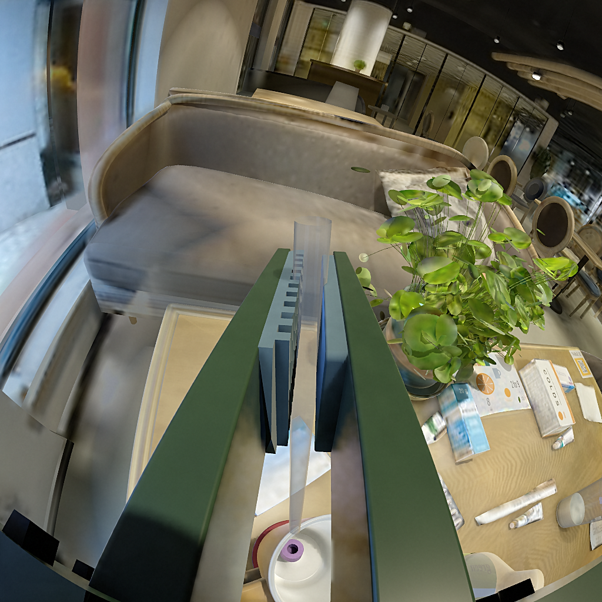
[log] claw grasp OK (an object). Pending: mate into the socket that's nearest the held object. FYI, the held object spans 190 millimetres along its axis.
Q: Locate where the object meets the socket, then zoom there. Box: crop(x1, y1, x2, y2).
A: crop(230, 500, 330, 600)
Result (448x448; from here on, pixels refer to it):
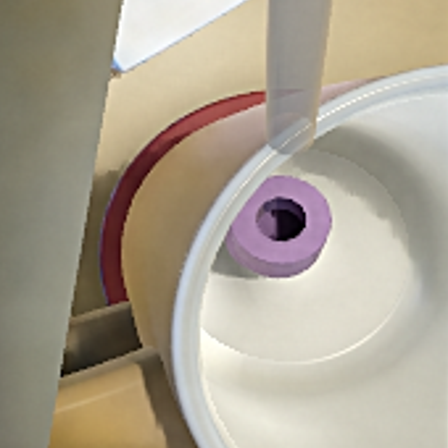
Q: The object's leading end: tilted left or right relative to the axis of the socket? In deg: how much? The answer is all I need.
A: 0°
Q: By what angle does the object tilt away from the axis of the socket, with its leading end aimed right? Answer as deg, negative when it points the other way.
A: 0
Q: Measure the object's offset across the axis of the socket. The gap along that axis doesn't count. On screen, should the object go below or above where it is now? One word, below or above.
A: below
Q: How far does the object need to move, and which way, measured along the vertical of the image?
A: 3.7 mm toward the bottom
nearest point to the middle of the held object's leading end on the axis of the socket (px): (288, 156)
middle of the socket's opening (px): (281, 219)
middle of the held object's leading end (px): (290, 134)
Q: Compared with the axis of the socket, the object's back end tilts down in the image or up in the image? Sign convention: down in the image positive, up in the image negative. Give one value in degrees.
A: -4
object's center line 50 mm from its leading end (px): (297, 29)
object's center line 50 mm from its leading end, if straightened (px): (299, 55)
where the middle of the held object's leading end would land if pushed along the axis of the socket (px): (282, 202)
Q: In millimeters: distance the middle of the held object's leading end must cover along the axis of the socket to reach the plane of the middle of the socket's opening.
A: Hard to tell from nearly end-on: about 67 to 97 mm. A look from the side would help.
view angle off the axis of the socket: 8°
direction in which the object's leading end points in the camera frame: [-0.03, 0.86, 0.51]
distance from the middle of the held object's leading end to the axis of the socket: 3.7 mm
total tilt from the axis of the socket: 4°
